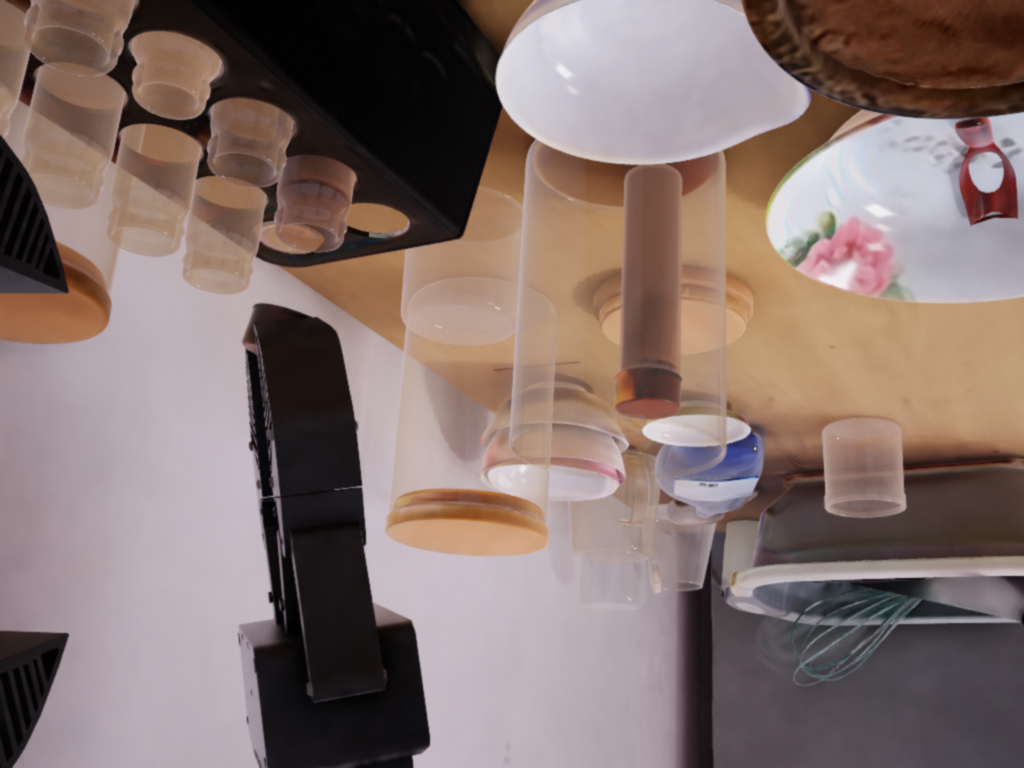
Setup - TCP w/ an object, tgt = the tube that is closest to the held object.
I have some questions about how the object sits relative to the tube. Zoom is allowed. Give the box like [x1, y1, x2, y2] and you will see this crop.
[150, 190, 370, 410]
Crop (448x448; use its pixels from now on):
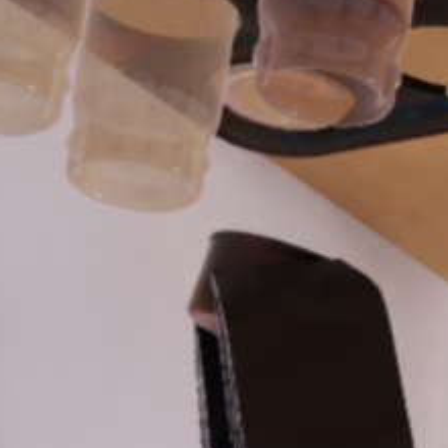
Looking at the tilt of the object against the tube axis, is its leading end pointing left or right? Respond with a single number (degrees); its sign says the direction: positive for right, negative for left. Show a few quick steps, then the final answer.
Leading end at (293, 263)
10 mm back along its center line: (275, 315)
If it were straight, that would be at (286, 315)
The difference has a component of 11.1 px left
At about 5.71 px/mm, that's 11.1 / 5.71 = 1.9 mm
Its back end leans asin(1.9 / 10) = 11° that way, so its leading end points right
Answer: 11
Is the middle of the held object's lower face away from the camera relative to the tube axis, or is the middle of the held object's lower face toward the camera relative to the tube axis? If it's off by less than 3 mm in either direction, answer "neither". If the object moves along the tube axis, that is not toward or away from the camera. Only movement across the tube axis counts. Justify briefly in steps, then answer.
Leading end at (293, 263), tube at (323, 97)
Gap along the axis ≈ 35.7 mm
Pushed straight on, it lands at (317, 86)
Its miss has a component of 10.2 px toward the camera
Scale that way ≈ 2.37 px/mm
Offset = 10.2 / 2.37 = 4.3 mm
Answer: toward
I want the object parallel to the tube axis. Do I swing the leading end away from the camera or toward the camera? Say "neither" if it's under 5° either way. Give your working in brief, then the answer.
If it were straight, the object would be seen about 68° from end-on
It's seen about 78° from end-on
Its back end leans 78 - 68 = 10° away from the camera, so its leading end points toward the camera
Answer: away
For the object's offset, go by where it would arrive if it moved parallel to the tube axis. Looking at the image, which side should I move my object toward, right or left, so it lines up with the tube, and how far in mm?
Right, 1.4 mm
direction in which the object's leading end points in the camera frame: [0.28, -0.94, 0.21]
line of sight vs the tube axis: 64°
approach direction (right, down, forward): [0.06, -0.94, 0.34]
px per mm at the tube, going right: 5.4
